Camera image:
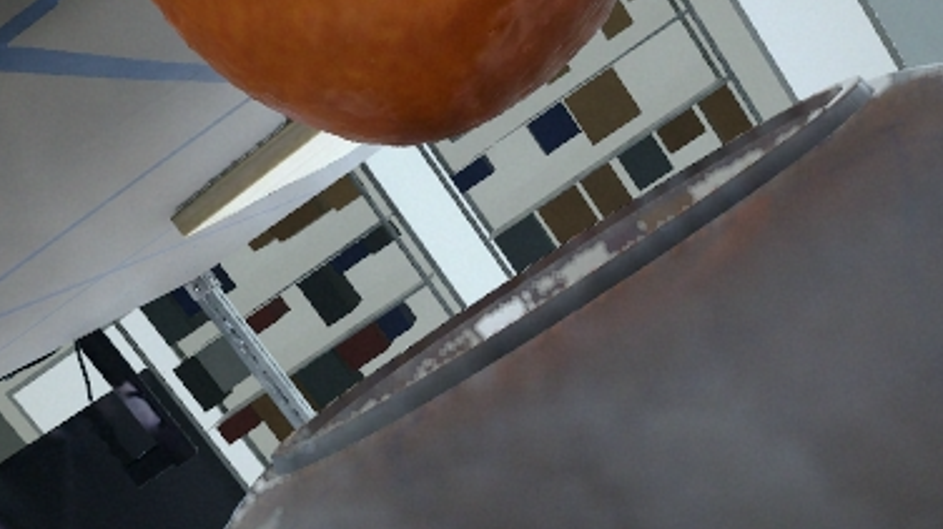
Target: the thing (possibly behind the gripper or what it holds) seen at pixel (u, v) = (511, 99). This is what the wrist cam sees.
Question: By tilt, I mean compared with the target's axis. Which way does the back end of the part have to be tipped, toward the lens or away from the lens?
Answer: Away from the lens

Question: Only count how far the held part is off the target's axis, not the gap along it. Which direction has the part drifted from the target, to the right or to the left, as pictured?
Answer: It has drifted to the left.

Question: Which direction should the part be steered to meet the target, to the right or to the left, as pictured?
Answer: It should be steered to the right.

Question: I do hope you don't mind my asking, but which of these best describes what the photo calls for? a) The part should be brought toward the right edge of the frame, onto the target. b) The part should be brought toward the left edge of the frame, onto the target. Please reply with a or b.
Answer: a
